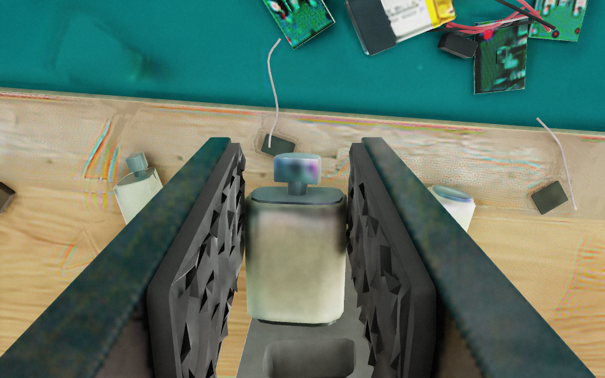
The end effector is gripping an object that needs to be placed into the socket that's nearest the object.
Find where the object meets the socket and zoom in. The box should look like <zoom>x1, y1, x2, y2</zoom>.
<zoom>70, 28, 420, 378</zoom>
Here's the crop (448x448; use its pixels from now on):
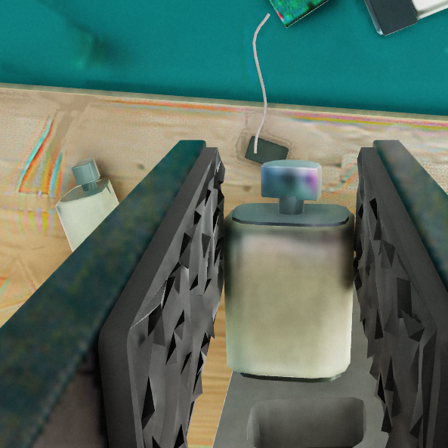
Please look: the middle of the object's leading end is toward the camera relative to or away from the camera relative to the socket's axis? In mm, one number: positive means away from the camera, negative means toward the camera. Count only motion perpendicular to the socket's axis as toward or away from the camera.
-3.9
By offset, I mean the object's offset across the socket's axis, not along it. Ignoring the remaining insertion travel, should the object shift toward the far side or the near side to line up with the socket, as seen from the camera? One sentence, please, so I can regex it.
It should shift toward the far side.
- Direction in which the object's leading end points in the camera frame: [-0.01, 0.97, 0.26]
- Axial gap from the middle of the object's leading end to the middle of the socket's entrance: 15.0 mm
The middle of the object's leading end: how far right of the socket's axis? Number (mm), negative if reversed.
-2.5
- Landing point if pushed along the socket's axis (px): (293, 438)
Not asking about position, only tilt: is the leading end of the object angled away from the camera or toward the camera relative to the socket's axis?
Toward
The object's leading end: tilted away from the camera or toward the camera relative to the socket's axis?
Toward
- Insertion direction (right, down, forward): [0.05, 0.94, 0.33]
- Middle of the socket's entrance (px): (307, 422)
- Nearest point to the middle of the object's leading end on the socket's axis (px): (303, 350)
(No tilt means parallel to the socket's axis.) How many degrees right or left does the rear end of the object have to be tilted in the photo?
3° left.
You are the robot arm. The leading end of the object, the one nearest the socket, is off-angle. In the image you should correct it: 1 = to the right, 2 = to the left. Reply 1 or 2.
1
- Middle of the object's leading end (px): (289, 365)
